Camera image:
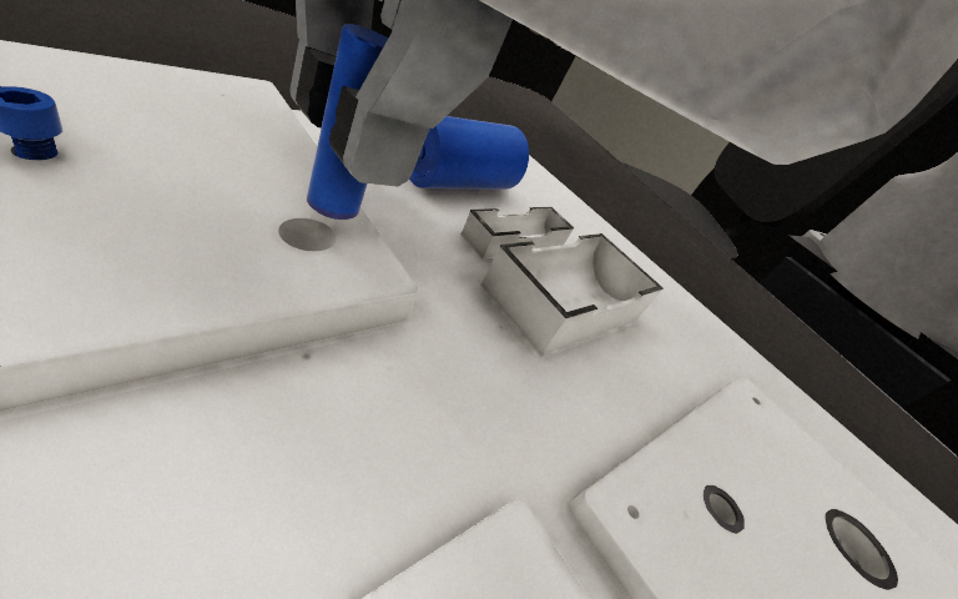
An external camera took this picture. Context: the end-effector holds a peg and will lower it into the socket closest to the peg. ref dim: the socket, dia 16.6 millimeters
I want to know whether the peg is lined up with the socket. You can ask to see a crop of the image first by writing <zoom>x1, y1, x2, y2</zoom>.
<zoom>170, 0, 500, 330</zoom>
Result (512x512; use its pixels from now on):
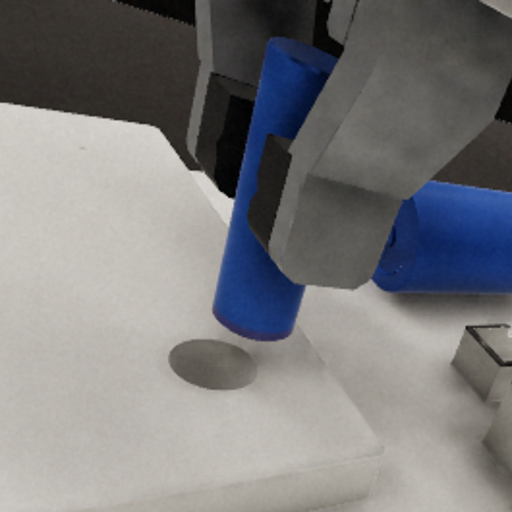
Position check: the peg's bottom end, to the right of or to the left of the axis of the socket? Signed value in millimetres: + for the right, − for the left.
5.9
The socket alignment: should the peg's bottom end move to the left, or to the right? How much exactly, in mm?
Left, 5.9 mm
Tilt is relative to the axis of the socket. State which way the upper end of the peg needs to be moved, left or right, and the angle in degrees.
Left, 3 degrees
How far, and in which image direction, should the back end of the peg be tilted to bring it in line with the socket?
3° to the left
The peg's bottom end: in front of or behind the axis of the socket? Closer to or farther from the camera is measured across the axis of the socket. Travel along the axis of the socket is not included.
Behind
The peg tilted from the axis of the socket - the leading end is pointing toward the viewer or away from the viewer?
Toward
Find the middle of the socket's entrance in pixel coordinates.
(214, 363)
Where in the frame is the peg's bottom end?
(253, 319)
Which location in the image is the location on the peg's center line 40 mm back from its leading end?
(301, 120)
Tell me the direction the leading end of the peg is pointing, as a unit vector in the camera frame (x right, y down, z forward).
[-0.40, 0.72, 0.56]
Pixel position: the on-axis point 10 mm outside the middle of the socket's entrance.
(220, 321)
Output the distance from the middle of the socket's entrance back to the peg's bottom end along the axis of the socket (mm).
8.0 mm
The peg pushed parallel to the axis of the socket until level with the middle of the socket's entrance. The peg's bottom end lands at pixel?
(247, 351)
